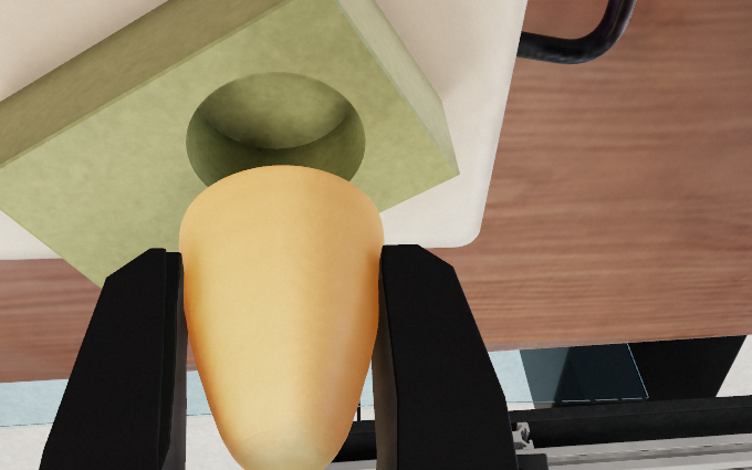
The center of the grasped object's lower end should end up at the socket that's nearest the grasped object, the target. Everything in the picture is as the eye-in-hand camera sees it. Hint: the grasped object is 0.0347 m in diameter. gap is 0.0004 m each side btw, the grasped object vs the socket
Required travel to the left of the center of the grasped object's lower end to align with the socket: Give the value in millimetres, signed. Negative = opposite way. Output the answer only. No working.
1

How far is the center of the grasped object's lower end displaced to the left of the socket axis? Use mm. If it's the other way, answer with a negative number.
-1
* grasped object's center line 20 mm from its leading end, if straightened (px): (285, 326)
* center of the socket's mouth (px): (277, 146)
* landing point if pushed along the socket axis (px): (280, 129)
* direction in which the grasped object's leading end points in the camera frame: [-0.09, -0.73, 0.68]

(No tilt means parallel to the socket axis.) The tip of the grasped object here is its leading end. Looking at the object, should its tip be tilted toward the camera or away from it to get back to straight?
away

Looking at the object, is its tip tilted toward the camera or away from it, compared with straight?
toward
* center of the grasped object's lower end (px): (283, 234)

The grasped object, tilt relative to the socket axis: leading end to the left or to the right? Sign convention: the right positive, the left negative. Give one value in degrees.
1

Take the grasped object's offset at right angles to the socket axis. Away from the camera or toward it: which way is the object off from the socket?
toward

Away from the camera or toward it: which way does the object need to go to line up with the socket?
away
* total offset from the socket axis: 4 mm
